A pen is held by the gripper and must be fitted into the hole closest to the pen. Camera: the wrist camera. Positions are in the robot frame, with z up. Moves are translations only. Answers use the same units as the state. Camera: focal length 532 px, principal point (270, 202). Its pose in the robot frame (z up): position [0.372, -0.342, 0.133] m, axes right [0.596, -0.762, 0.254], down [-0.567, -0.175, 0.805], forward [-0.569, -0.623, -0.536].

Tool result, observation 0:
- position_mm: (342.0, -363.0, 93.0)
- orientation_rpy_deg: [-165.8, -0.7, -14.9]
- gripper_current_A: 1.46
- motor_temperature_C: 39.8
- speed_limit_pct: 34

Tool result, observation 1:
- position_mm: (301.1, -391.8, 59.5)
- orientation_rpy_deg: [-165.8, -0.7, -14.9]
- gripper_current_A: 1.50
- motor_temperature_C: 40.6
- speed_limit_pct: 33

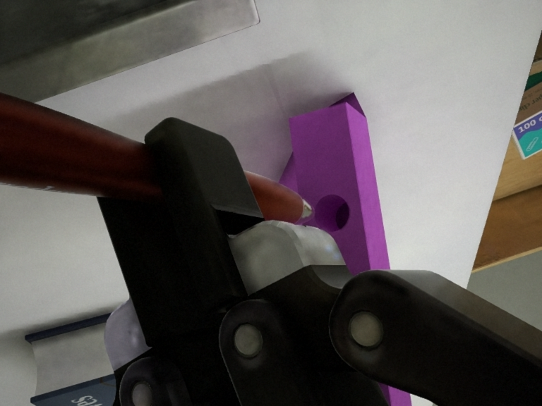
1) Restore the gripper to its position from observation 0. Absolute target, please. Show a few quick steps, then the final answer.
Now at (301.1, -391.8, 59.5)
Move by (40.9, 28.8, 33.5)
x: 301.1 + 40.9 = 342.0
y: -391.8 + 28.8 = -363.0
z: 59.5 + 33.5 = 93.0
Final answer: (342.0, -363.0, 93.0)
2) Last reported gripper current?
1.50 A
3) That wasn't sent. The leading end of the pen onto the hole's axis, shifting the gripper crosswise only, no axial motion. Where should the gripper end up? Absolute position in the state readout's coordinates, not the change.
(298.5, -389.6, 54.7)
